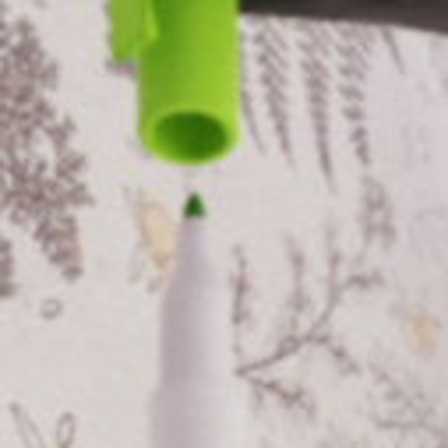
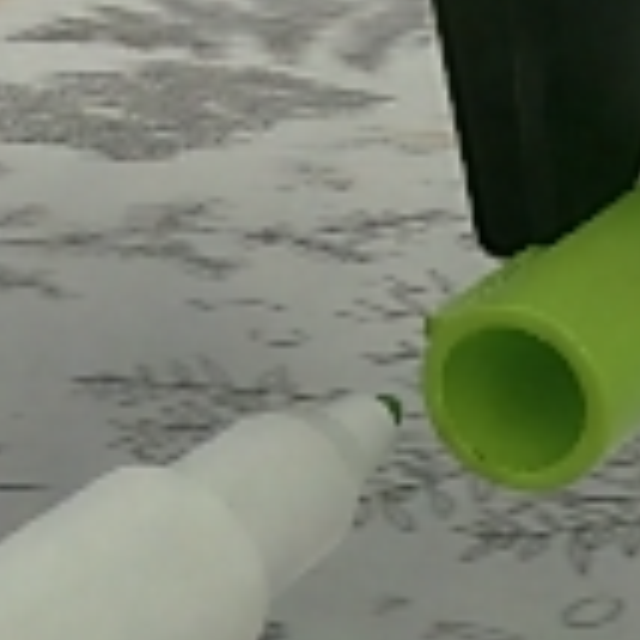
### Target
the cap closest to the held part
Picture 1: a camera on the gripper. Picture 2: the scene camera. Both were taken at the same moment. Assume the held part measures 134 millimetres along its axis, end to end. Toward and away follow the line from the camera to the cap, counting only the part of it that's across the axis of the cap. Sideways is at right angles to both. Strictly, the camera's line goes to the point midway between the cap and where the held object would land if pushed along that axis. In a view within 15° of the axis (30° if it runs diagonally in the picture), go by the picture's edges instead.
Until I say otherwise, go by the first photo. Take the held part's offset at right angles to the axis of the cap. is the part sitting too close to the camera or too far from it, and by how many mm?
too close to the camera, 3 mm
